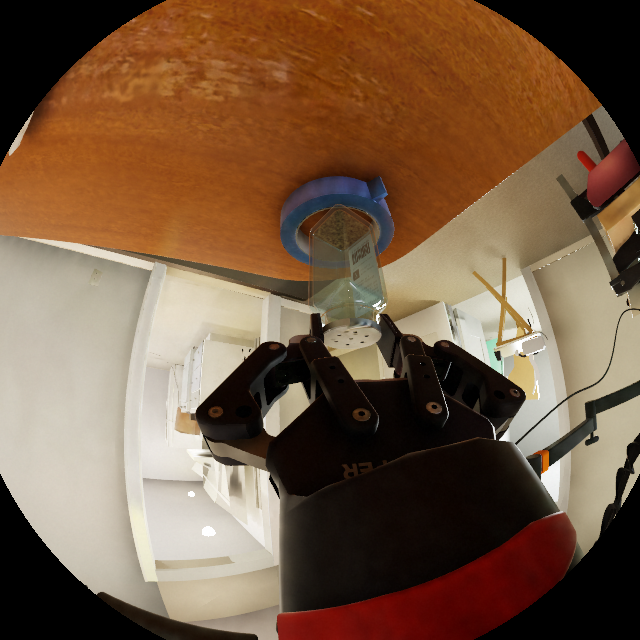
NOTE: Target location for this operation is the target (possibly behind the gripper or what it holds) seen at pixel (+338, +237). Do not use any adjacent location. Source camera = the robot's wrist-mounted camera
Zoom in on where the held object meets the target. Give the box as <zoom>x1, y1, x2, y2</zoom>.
<zoom>160, 120, 450, 410</zoom>
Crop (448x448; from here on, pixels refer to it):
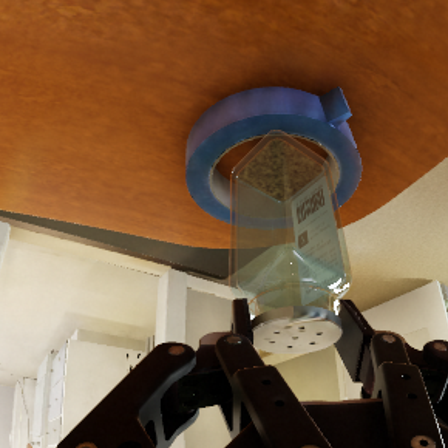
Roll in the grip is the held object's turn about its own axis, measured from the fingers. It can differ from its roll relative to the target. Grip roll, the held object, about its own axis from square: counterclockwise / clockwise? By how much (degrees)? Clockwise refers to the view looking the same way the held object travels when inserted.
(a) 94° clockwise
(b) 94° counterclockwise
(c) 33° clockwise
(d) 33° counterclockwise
c
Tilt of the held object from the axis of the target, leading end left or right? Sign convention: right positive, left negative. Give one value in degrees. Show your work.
Leading end at [279, 165]
50 mm back along its center line: [286, 232]
If it were straight, that would be at [288, 237]
The difference has a component of 2.0 px left
At about 2.03 px/mm, that's 2.0 / 2.03 = 1.0 mm
Its tail end leans asin(1.0 / 50) = 1° that way, so its leading end points right
Answer: 1
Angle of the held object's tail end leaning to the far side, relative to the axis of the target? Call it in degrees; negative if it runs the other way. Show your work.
If it were straight, the held object would be seen about 46° from end-on
It's seen about 41° from end-on
Its tail end leans 46 - 41 = 5° to the near side, so its leading end points to the far side
Answer: -5
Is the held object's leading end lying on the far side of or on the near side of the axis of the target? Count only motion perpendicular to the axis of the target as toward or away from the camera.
Near side
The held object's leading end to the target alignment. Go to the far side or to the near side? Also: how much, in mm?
17.2 mm to the far side
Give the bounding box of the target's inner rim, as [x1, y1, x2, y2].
[211, 135, 337, 217]
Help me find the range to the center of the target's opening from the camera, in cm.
23.5 cm
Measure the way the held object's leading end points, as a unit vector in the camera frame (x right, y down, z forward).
[-0.01, -0.89, 0.46]
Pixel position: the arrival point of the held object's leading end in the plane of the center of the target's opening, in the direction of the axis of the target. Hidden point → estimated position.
[279, 161]
